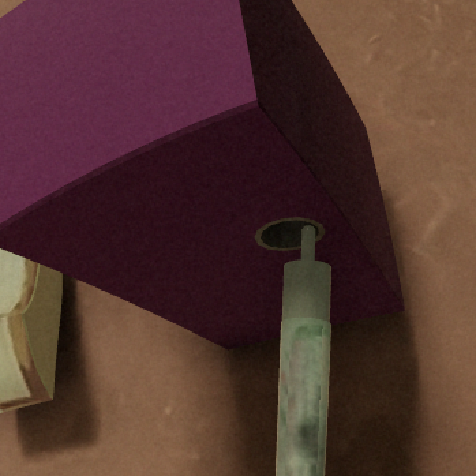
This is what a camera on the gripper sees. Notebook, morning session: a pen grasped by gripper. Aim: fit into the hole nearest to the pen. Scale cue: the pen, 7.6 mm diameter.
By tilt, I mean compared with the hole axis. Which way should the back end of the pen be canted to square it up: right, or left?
It should be canted right.
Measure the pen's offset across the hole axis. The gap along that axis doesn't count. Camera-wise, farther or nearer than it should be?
Nearer
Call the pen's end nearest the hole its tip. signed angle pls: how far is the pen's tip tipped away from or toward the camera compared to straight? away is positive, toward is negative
-8°
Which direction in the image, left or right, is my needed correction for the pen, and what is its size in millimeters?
Left, 3.3 mm
